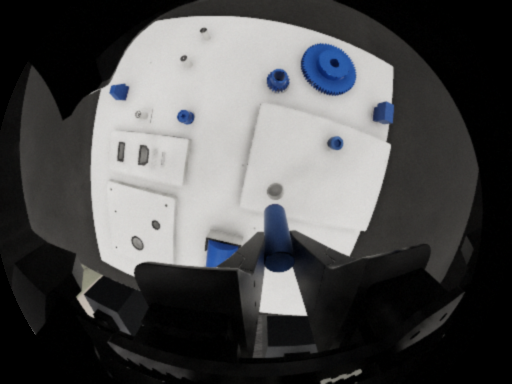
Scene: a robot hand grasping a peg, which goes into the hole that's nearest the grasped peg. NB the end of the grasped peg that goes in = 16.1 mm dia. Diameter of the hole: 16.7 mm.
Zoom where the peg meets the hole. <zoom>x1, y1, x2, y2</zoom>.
<zoom>200, 150, 310, 260</zoom>
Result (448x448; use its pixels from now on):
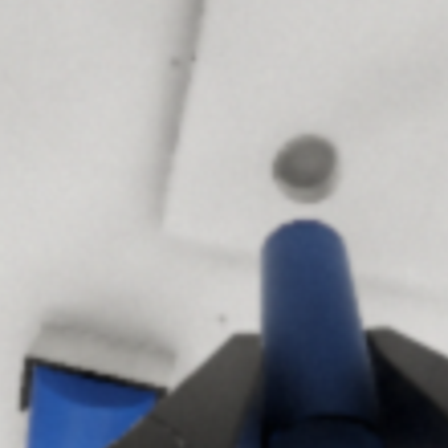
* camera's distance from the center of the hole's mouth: 17.6 cm

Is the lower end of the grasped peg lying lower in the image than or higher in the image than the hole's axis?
lower
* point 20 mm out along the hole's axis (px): (316, 191)
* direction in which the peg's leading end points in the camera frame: [0.03, -0.42, 0.91]
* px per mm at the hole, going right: 4.2

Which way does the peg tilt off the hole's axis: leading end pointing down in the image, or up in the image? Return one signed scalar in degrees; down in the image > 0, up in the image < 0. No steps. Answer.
-11
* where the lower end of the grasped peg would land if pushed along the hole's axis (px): (289, 190)
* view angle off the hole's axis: 14°
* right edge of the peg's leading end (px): (347, 256)
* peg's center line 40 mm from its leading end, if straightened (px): (326, 362)
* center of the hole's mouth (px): (308, 169)
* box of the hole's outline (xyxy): [273, 134, 342, 203]

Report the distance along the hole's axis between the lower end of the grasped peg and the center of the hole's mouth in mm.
Can't tell exactly when looking along the axis: roughly 38 to 57 mm. A look from the side would settle it.
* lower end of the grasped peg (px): (303, 256)
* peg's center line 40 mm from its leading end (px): (319, 408)
